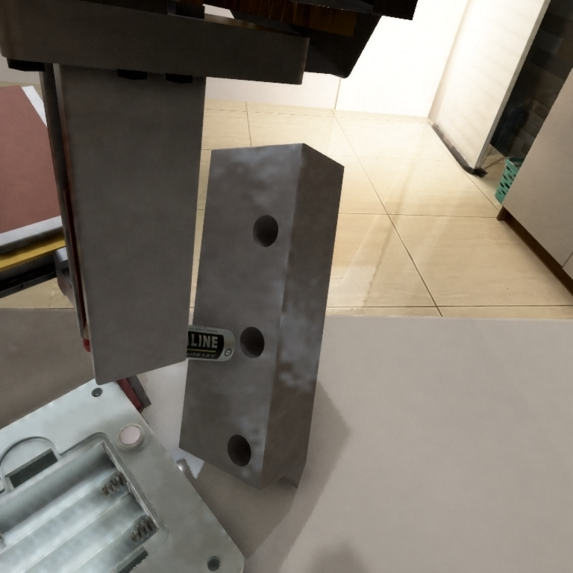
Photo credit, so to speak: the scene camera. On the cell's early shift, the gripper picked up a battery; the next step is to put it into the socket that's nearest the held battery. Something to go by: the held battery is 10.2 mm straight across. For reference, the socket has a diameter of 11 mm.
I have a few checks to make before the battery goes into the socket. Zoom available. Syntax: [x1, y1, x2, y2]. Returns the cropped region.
[170, 290, 290, 410]
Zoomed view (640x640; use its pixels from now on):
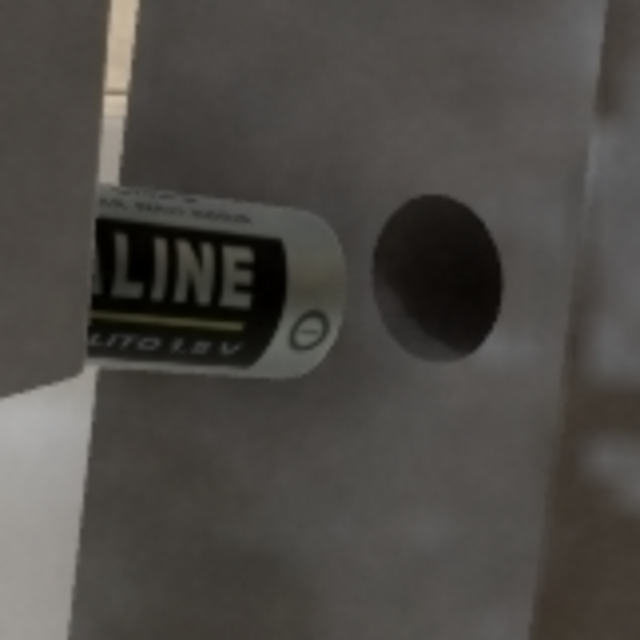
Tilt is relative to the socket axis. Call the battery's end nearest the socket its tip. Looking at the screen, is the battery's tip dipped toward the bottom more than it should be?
Yes
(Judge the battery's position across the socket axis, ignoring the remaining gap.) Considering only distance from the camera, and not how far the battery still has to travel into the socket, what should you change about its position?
Move it closer to the camera
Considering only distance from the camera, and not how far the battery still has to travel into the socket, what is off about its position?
It is too far from the camera
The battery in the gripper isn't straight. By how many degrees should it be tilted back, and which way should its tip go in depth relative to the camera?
8°, tip away from the camera
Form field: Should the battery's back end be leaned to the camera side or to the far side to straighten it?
The back end should be leaned 8° to the camera side.
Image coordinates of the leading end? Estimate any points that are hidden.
(299, 294)
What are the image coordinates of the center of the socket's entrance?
(435, 278)
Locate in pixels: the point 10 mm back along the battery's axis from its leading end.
(162, 281)
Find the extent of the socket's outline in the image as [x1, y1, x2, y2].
[371, 194, 502, 363]
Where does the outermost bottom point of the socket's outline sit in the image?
(447, 363)
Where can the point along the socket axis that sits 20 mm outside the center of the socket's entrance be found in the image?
(217, 311)
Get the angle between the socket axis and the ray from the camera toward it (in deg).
40 degrees
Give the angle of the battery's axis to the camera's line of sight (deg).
52 degrees
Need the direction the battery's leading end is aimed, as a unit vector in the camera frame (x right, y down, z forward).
[0.69, 0.18, 0.70]
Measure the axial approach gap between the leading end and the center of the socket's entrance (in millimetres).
12.3 mm
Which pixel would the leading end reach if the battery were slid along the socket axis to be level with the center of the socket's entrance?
(428, 276)
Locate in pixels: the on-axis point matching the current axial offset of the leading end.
(307, 297)
